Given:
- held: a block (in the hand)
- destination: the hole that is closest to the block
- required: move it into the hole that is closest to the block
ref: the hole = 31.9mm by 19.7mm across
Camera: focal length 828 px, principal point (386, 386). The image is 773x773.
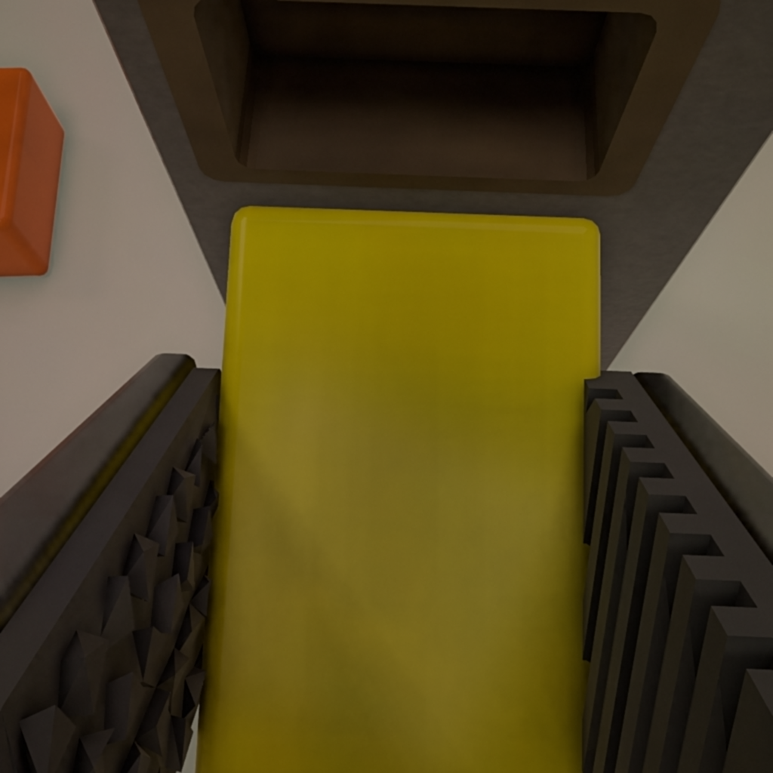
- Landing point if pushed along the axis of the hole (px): (415, 175)
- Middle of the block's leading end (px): (413, 241)
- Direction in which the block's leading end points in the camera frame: [0.04, -0.99, 0.15]
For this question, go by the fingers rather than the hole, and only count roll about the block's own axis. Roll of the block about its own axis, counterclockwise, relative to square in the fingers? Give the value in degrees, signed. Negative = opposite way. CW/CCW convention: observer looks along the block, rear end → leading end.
-1
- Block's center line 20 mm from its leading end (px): (405, 472)
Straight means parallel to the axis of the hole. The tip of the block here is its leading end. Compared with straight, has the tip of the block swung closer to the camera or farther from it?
closer
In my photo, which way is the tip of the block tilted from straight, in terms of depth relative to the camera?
Toward the camera
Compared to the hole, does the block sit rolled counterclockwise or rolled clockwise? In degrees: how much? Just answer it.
1 degree clockwise
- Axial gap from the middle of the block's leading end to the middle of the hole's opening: 7 mm
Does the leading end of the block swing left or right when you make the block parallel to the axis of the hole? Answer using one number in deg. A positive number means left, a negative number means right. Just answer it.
0
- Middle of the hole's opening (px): (419, 102)
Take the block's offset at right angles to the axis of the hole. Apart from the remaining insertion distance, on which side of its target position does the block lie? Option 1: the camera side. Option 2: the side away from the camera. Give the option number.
2
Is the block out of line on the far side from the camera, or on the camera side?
On the far side from the camera, 10 mm.
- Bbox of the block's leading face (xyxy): [229, 199, 604, 274]
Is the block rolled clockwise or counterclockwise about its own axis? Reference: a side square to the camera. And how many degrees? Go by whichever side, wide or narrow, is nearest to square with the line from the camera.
1 degree clockwise
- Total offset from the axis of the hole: 10 mm
